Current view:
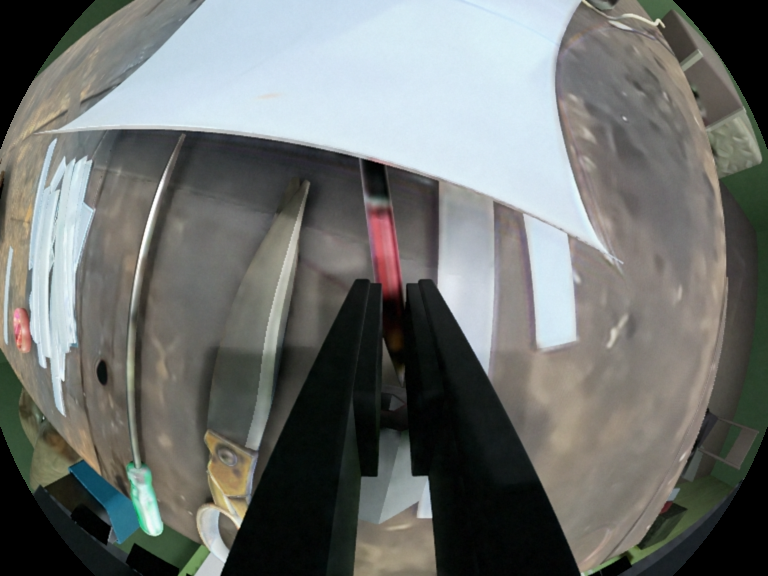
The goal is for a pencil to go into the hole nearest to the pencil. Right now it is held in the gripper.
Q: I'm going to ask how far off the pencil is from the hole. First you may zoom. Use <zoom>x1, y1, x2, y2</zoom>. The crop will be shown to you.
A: <zoom>300, 280, 460, 440</zoom>
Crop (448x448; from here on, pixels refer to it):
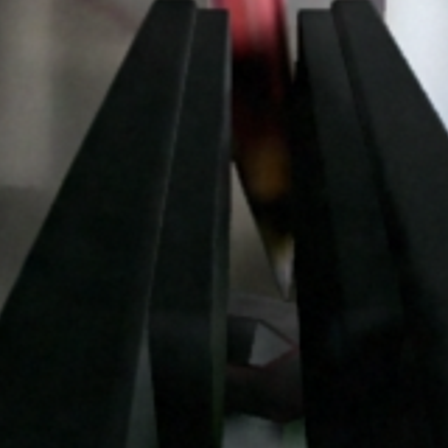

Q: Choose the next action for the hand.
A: Swing the pencil's rear end 17° to the right and 6° away from the viewer, pivoting on its leading end. Move the pencil 4.8 mm to the left and 9.6 mm toward the viewer. Then slide it straight in.
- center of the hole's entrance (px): (226, 337)
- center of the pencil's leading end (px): (284, 298)
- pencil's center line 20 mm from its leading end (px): (261, 107)
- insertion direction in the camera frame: [-0.18, 0.98, -0.02]
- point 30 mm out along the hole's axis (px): (287, 9)
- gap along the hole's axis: 1.6 mm
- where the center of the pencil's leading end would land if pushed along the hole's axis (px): (281, 313)
